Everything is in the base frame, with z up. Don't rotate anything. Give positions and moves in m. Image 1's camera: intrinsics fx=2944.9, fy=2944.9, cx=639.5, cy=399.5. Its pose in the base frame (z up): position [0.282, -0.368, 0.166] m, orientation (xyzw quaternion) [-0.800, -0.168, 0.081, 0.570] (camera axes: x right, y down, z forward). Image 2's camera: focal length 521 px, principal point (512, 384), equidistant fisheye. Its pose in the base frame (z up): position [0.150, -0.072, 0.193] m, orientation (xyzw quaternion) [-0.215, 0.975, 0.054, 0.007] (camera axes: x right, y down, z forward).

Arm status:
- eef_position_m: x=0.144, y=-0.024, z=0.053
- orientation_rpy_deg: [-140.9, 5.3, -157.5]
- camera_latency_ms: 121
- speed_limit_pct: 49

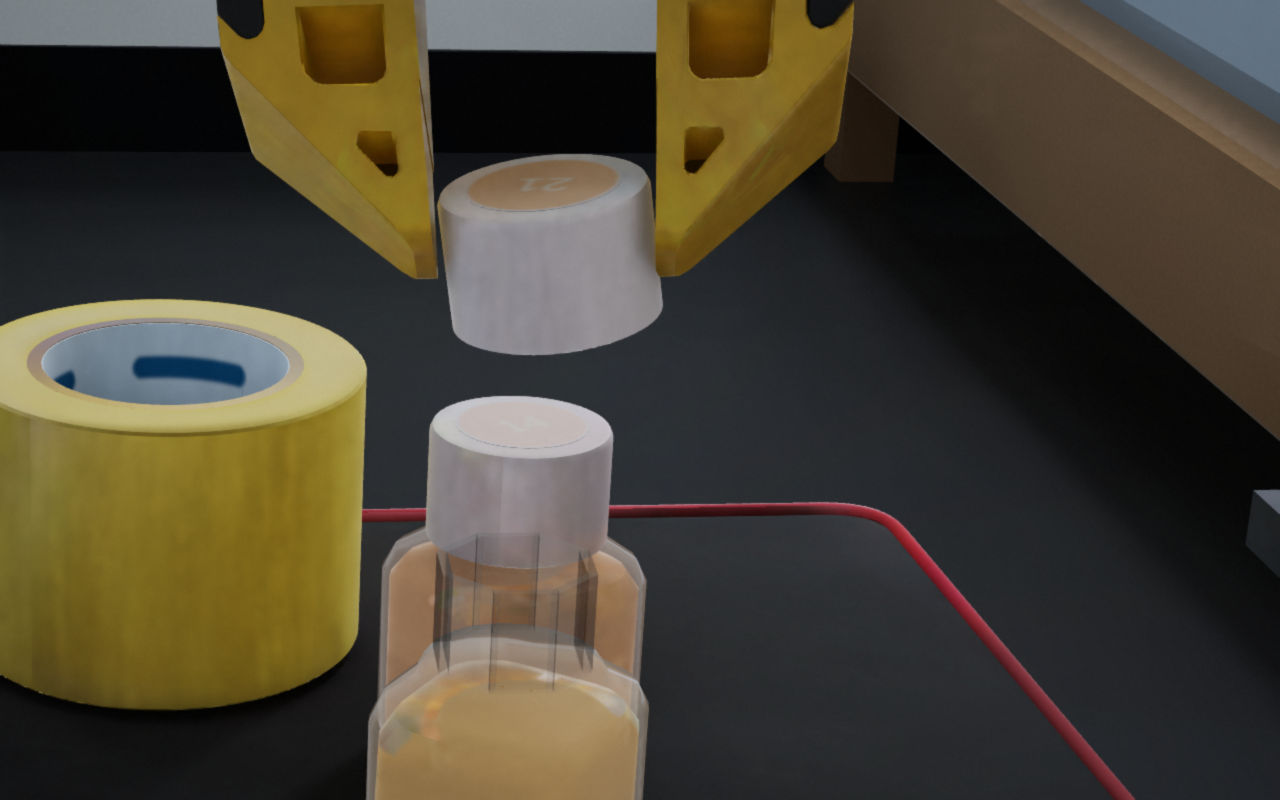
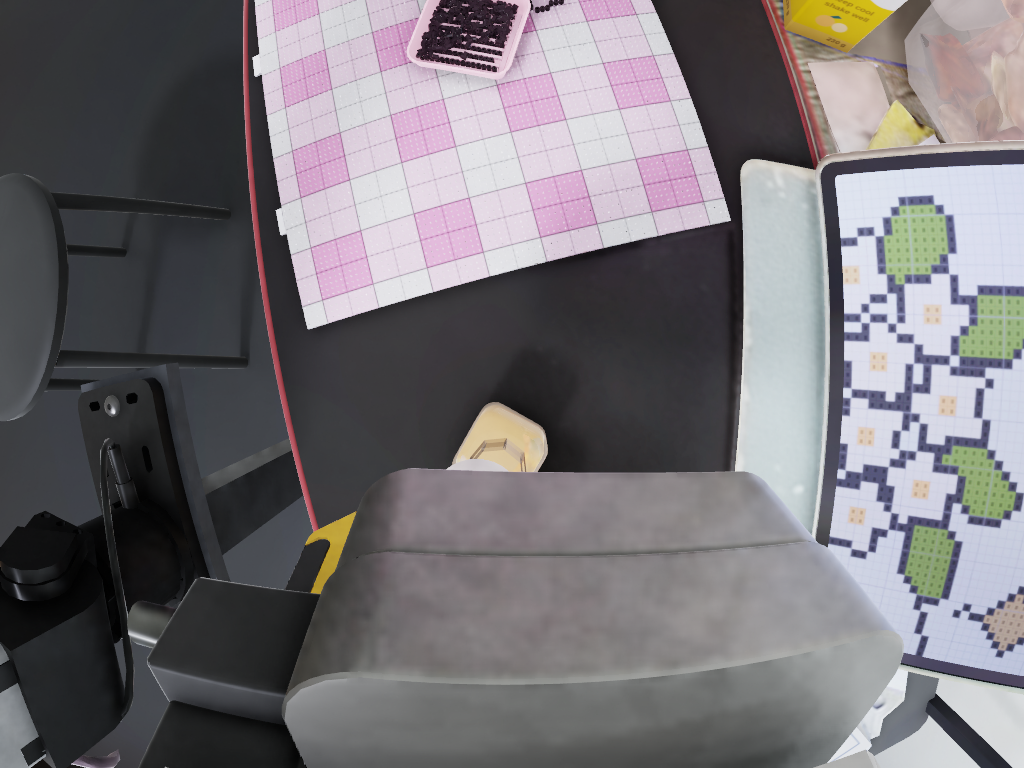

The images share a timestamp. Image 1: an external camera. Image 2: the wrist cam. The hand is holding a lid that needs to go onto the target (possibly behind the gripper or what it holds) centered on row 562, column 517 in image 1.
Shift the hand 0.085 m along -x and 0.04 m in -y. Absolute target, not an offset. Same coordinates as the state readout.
x=0.059, y=-0.064, z=0.053

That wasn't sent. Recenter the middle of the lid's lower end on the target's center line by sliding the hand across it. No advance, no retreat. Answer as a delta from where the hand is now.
x=-0.004, y=-0.001, z=0.000
